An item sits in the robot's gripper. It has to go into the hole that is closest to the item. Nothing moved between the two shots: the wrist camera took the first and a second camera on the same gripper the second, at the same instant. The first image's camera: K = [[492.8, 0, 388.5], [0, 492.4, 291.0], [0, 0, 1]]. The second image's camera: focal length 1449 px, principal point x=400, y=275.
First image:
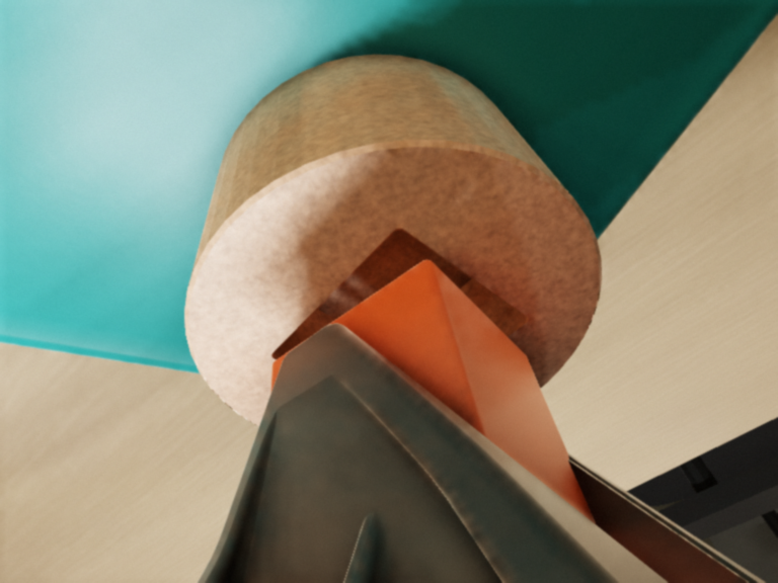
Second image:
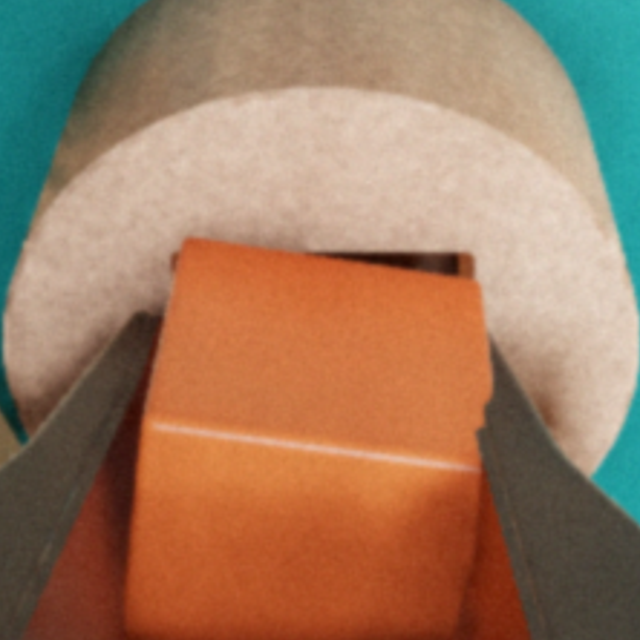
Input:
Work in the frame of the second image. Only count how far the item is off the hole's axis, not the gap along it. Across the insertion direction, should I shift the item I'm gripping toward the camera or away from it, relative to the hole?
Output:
I should shift it away from the camera.
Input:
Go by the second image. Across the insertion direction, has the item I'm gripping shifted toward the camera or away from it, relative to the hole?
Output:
It has shifted toward the camera.
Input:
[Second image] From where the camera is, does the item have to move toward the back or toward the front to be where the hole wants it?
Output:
back
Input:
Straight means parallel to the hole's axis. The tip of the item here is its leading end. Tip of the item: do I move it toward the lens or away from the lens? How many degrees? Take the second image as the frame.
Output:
Toward the lens, 2°
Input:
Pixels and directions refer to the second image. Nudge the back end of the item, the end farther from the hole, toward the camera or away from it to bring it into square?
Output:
Away from it
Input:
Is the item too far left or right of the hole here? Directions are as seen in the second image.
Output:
left
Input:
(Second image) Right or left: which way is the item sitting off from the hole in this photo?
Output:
left
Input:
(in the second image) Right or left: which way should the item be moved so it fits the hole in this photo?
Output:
right
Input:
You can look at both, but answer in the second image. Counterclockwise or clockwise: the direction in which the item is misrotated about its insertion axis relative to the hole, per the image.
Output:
clockwise
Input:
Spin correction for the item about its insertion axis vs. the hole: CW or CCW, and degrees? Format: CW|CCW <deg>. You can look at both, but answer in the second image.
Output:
CCW 9
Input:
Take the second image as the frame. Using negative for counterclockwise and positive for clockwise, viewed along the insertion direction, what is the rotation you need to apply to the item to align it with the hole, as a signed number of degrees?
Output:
-9°
